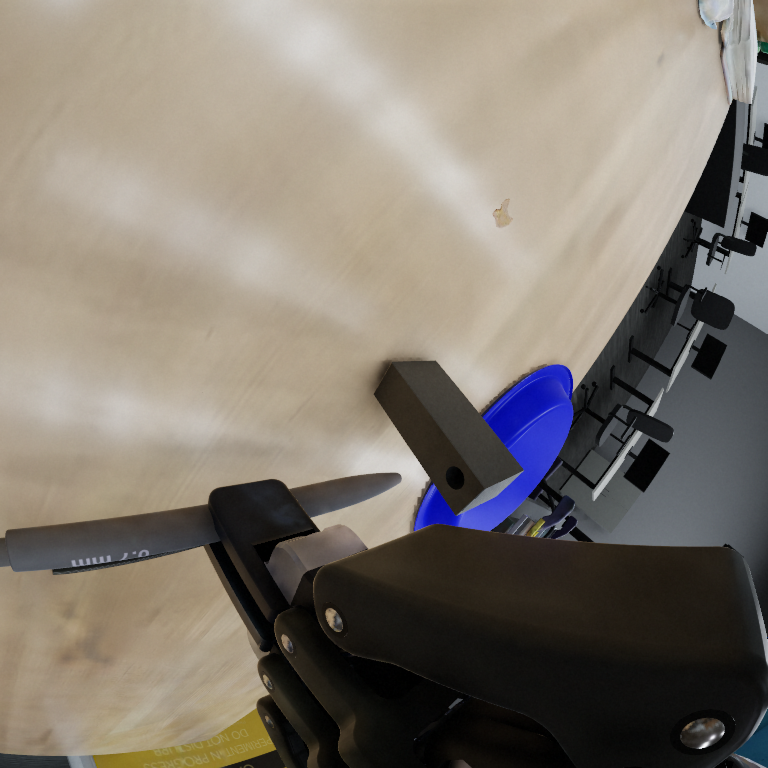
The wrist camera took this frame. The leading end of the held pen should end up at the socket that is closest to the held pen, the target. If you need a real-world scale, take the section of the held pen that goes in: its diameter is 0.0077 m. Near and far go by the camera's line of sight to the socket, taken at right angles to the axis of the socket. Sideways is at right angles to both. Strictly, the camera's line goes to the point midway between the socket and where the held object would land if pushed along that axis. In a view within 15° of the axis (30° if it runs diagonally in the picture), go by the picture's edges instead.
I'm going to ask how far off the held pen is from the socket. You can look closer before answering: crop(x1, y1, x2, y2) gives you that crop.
crop(290, 360, 490, 560)
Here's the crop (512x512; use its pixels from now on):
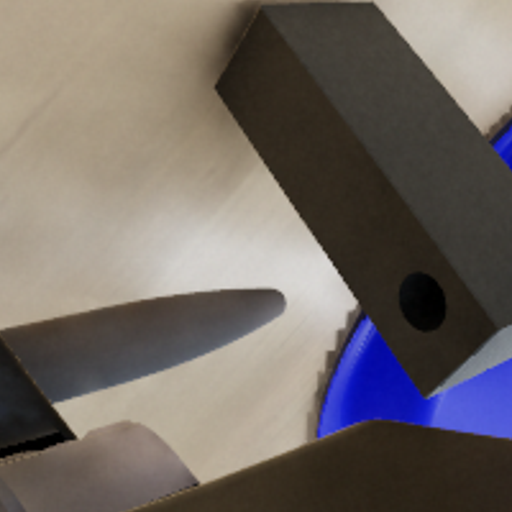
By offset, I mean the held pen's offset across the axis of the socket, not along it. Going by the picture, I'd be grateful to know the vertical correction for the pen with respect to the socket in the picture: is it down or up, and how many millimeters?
Down, 7 mm
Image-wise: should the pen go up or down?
Down
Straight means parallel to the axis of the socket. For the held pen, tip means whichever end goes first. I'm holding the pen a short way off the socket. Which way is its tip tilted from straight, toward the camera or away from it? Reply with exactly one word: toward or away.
away
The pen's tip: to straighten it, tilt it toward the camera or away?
Toward, by 10°.
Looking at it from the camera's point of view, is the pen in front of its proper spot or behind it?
behind
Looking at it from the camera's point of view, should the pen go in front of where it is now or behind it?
front
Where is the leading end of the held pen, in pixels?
[277, 301]
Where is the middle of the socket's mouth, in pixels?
[422, 302]
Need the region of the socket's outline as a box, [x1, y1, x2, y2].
[398, 272, 446, 331]
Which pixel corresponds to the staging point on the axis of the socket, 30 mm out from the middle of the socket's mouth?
[284, 351]
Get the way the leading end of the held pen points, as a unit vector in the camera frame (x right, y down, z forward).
[0.66, 0.00, 0.76]
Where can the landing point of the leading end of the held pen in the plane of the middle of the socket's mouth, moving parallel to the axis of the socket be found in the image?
[376, 271]
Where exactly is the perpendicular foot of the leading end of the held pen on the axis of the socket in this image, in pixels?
[323, 337]
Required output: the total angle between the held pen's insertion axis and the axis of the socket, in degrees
10 degrees
